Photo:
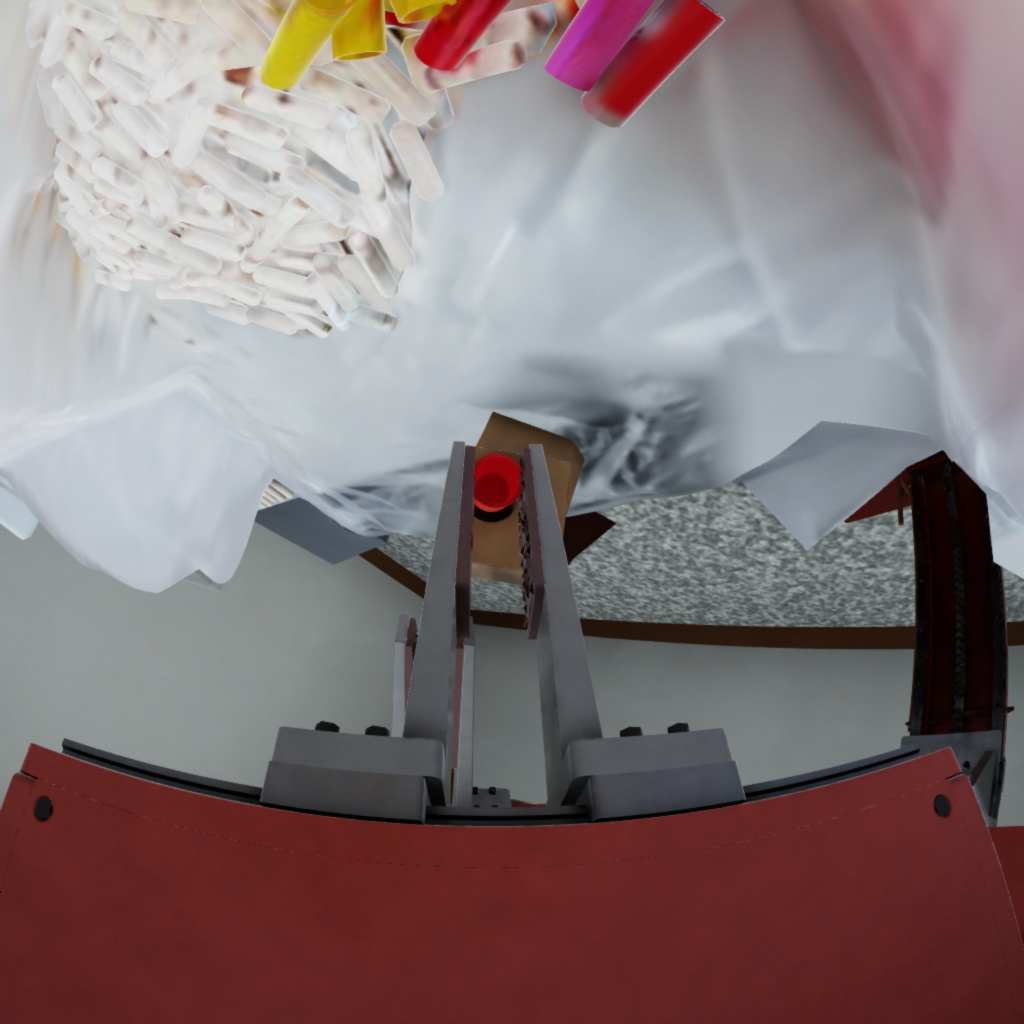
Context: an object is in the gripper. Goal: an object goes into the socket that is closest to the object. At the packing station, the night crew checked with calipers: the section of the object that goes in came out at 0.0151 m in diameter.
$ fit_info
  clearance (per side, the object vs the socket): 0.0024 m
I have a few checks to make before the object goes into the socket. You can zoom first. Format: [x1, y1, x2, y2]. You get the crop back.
[400, 400, 550, 550]
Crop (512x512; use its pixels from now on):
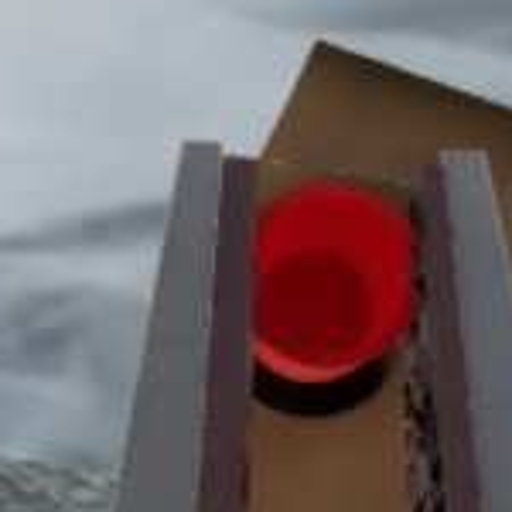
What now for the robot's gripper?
Tilt the object's tail end 11.9° away from the camera, pivoting on its leading end. Then guide it straight in.
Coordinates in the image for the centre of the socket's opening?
(311, 327)
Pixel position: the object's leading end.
(311, 312)
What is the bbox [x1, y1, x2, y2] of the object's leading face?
[240, 242, 381, 382]
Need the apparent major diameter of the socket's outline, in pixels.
185 px
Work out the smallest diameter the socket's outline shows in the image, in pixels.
177 px
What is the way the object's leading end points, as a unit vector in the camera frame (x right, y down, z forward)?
[-0.08, 0.03, 1.00]
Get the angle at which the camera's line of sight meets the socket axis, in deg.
15.7°
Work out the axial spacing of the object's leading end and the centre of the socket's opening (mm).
3.0 mm
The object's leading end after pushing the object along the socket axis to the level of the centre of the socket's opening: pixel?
(309, 319)
